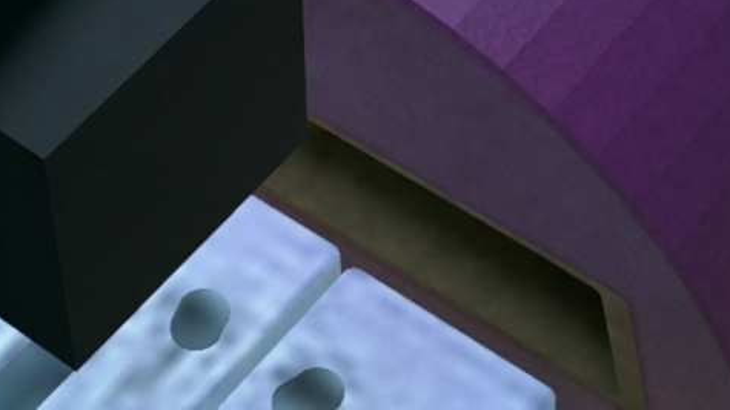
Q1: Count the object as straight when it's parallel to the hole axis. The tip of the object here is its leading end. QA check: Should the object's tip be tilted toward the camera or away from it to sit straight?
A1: The tip should be tilted 4° toward the camera.
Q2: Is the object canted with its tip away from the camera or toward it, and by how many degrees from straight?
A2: Tip away from the camera, 4°
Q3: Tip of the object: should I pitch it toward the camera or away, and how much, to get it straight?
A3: Toward, 4°
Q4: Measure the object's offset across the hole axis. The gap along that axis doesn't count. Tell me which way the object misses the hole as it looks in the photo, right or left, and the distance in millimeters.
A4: Right, 2.9 millimeters
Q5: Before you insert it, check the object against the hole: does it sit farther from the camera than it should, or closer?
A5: Closer
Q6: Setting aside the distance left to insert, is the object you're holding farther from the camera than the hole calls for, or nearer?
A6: Nearer
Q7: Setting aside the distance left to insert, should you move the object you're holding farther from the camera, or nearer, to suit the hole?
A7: Farther
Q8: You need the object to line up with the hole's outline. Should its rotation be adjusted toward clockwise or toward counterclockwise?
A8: It should be adjusted toward counterclockwise.
